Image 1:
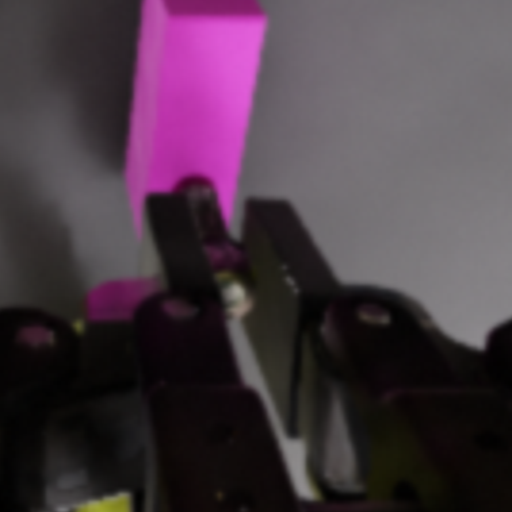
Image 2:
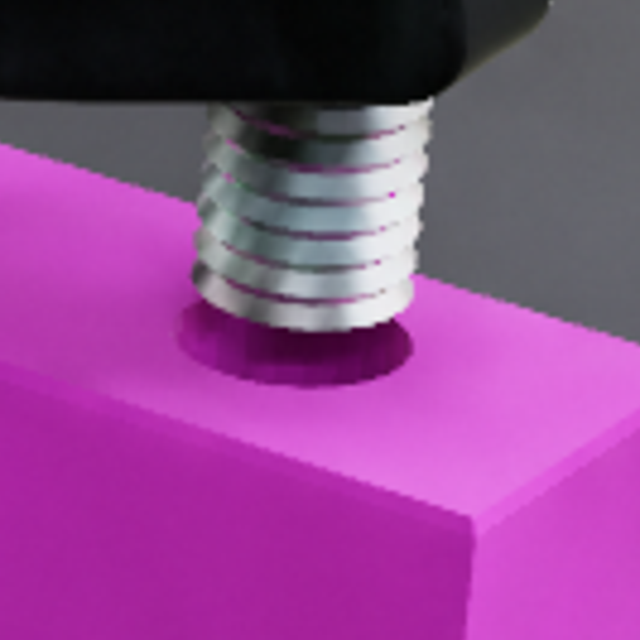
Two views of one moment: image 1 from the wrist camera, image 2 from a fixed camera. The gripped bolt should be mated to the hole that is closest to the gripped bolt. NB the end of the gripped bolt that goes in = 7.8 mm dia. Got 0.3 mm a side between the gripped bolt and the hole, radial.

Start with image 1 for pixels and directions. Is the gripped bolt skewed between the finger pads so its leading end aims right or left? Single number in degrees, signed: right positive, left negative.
-2
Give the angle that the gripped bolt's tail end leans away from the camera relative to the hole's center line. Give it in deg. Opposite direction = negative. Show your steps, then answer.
If it were straight, the gripped bolt would be seen about 40° from end-on
It's seen about 41° from end-on
Its tail end leans 41 - 40 = 1° farther from the camera, so its leading end points closer to the camera
Answer: 1
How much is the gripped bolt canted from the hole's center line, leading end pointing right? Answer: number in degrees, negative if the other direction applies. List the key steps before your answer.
Leading end at (196, 201)
20 mm back along its center line: (217, 278)
If it were straight, that would be at (220, 276)
The difference has a component of 3.3 px left
At about 6.08 px/mm, that's 3.3 / 6.08 = 0.5 mm
Its tail end leans asin(0.5 / 20) = 1° that way, so its leading end points right
Answer: 1
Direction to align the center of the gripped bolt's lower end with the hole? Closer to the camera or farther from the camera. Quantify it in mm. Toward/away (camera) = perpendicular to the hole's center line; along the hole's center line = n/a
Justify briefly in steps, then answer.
Image 1: leading end at (196, 201), hole at (193, 193)
Image 2: leading end at (301, 280), hole at (292, 337)
Let g be the gap along the axis, d the offset away from image 1's camera, and s the offset to the right in image 1
s ≈ 0.1 mm
In image 1 it looks 1.5 mm out along the axis: 0.63 g + 0.77 d = 1.5
In image 2 it looks 2.0 mm out along the axis: 0.91 g - 0.06 d + 0.4 s = 2.0
Solving: g = 2.2 mm, d = 0.2 mm
Answer: 0.2 mm closer
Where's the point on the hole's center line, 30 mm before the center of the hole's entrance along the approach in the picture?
(230, 310)
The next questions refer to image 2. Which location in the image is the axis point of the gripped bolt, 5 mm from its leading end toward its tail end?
(315, 151)
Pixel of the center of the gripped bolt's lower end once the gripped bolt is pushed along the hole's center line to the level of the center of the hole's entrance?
(296, 336)
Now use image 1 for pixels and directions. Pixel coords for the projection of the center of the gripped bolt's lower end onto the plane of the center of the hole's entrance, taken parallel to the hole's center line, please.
(194, 193)
